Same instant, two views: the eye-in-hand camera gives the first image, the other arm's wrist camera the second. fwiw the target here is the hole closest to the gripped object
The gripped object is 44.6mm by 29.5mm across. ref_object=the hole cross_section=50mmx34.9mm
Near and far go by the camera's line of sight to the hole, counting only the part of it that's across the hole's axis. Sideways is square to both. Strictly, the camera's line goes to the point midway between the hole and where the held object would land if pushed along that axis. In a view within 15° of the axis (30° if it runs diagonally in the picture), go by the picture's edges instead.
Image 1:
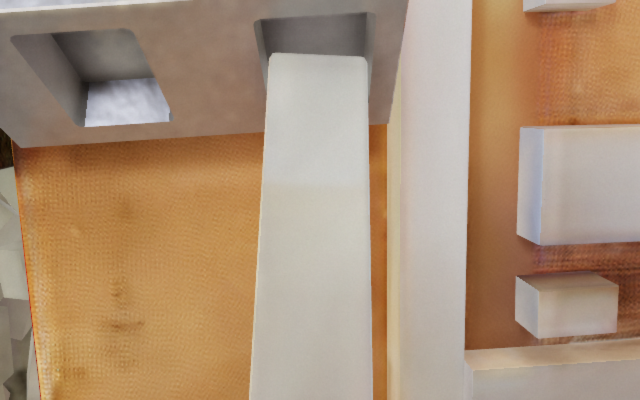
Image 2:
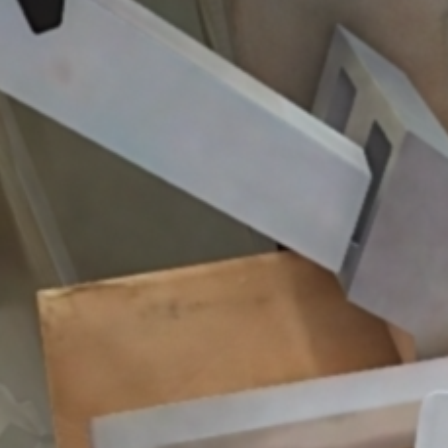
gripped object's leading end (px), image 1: (315, 92)
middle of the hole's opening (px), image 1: (317, 69)
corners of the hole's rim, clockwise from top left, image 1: (252, 19), (377, 11), (368, 108), (270, 114)
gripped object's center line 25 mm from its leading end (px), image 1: (313, 160)
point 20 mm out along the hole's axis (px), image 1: (321, 123)
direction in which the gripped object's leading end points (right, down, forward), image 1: [0.02, -0.93, 0.38]
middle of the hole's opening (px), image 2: (362, 192)
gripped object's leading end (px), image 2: (351, 213)
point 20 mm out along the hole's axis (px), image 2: (326, 170)
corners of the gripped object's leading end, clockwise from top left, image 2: (364, 148), (373, 177), (339, 275), (331, 246)
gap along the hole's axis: 1.7 mm
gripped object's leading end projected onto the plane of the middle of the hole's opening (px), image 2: (354, 215)
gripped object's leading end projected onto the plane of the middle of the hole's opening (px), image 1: (315, 88)

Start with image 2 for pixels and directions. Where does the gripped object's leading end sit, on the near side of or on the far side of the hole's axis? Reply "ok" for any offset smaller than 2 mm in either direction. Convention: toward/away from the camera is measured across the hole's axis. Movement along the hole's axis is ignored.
far side

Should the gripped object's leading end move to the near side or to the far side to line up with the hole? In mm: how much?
3.2 mm to the near side

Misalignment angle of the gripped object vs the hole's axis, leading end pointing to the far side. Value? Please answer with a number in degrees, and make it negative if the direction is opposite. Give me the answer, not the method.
-5

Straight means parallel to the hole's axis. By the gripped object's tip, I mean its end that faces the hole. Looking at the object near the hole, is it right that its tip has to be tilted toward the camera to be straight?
No

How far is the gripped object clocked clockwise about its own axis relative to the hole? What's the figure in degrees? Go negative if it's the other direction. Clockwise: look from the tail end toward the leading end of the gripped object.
+5

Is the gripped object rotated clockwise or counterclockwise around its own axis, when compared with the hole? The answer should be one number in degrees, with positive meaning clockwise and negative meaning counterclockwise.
+5
